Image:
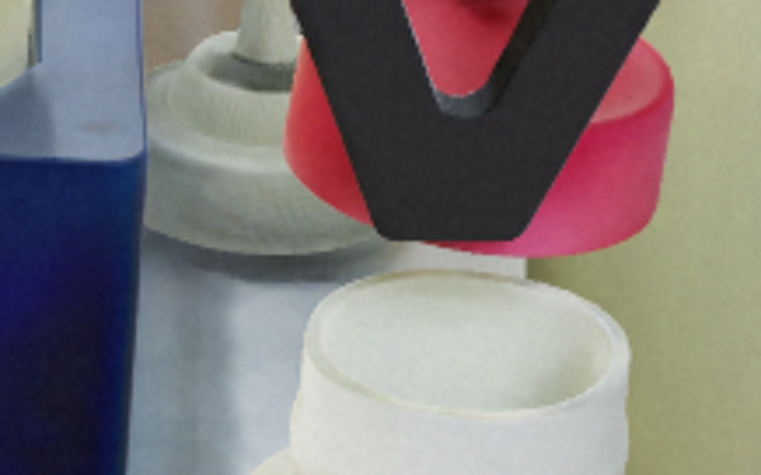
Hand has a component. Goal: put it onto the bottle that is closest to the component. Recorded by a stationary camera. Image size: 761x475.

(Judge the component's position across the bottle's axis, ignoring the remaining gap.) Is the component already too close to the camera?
No
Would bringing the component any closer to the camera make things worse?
No
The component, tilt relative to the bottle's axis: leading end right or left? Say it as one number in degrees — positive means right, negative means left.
-5
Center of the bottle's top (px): (468, 340)
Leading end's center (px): (469, 172)
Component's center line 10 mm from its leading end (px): (486, 82)
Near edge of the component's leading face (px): (462, 253)
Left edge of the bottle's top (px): (302, 325)
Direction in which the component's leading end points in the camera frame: [-0.17, 0.90, 0.40]
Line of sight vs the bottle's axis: 63°
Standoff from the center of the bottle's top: 11.8 mm
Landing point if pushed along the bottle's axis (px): (460, 277)
